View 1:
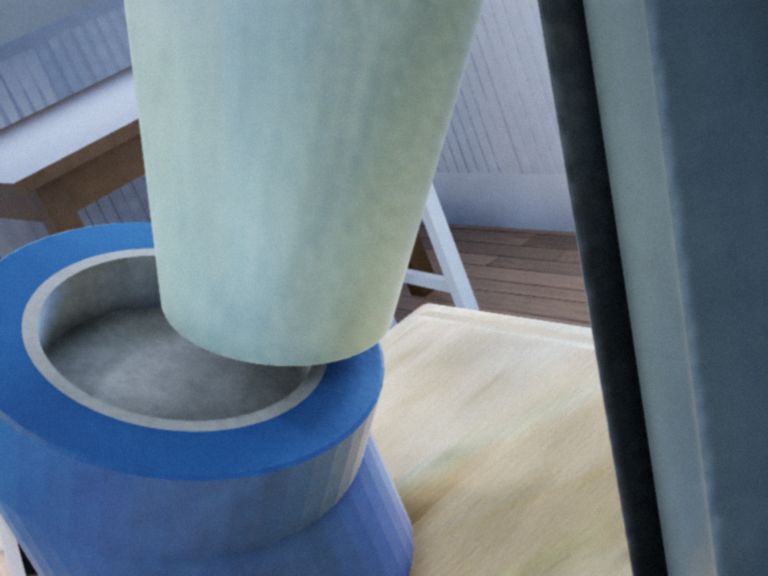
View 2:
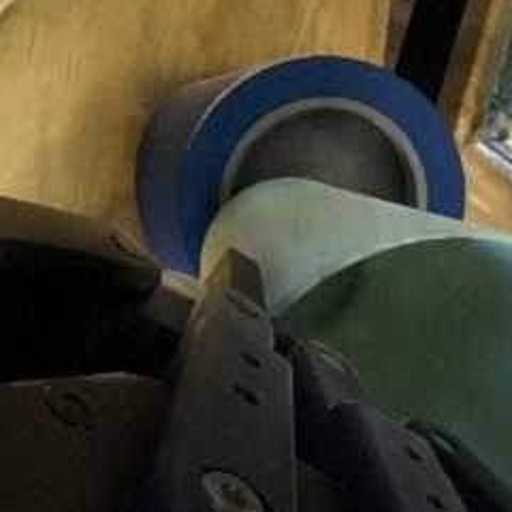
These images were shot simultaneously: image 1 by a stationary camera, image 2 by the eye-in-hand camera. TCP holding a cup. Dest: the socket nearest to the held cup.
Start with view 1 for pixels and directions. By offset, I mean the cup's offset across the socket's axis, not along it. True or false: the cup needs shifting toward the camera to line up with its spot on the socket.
True

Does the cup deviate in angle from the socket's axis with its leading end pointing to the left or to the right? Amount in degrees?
5.6° right

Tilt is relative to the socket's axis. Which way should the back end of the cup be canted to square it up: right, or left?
It should be canted right.

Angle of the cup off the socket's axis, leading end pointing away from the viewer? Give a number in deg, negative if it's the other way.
-6.1

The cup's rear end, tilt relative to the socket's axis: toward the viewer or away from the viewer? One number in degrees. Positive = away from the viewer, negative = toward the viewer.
+6.1
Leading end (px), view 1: (278, 308)
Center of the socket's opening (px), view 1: (180, 329)
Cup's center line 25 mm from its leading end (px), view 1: (285, 214)
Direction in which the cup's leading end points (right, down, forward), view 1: [-0.12, 0.89, 0.45]
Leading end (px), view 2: (284, 258)
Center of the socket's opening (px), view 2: (325, 201)
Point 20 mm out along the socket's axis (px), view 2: (332, 214)
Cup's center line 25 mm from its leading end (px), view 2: (301, 282)
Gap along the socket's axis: 6 mm
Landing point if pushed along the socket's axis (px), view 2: (282, 253)
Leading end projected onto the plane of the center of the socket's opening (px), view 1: (273, 330)
